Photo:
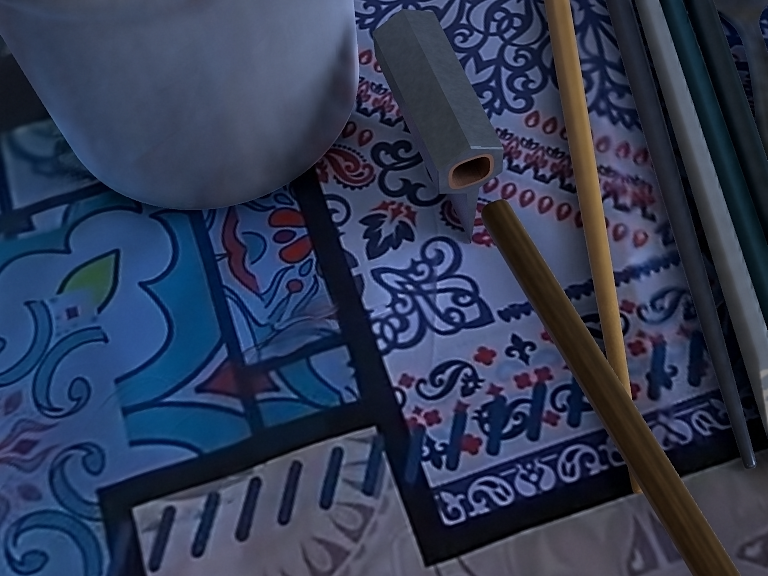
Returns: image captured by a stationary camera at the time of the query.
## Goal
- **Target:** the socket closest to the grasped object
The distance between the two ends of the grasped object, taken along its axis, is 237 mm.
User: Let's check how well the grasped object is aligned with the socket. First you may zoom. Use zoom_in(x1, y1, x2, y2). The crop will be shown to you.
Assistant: zoom_in(400, 120, 630, 350)
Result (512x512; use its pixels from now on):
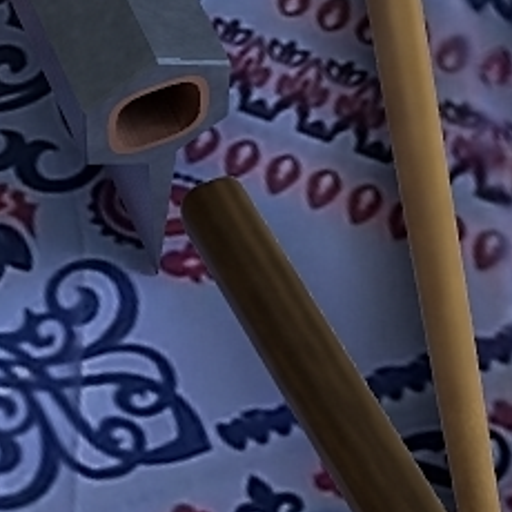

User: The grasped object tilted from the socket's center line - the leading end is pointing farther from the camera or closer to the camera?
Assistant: farther

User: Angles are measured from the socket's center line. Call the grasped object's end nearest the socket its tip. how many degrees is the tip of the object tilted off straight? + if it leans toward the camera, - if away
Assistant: -10.1°

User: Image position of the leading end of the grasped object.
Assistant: (208, 199)

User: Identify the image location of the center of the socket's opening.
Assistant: (158, 115)

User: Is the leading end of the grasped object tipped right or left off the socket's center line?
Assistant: left

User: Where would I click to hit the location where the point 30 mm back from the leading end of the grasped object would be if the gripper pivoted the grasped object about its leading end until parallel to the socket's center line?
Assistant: (324, 437)

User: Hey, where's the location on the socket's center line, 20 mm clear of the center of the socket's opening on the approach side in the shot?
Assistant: (232, 267)

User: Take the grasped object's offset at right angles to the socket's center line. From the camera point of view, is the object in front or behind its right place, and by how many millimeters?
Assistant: Behind, 4.4 mm

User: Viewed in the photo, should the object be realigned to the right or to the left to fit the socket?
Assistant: Left

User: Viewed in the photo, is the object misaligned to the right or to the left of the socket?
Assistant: Right

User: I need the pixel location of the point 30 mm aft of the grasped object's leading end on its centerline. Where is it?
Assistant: (333, 404)

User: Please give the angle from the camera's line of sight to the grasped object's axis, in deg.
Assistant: 51.1°

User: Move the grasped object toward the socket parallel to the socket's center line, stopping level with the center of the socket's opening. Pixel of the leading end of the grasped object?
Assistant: (174, 130)
